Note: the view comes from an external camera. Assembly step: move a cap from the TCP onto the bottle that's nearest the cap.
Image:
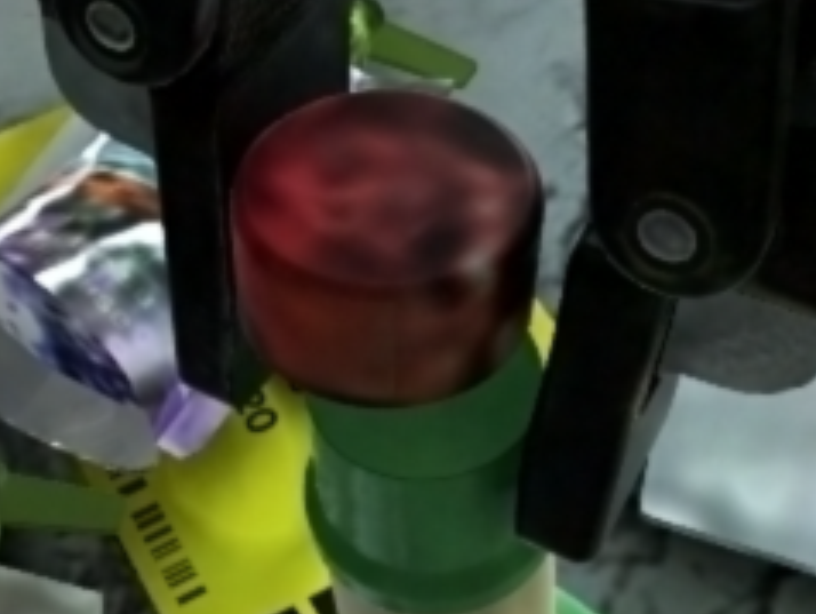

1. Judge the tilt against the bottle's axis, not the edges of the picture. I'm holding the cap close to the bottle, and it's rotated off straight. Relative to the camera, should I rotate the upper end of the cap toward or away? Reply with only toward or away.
toward

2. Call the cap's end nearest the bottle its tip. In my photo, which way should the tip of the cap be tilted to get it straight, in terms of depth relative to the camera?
Away from the camera

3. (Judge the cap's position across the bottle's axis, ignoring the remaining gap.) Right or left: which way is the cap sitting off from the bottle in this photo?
left

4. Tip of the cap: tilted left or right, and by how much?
Left by 3.4°
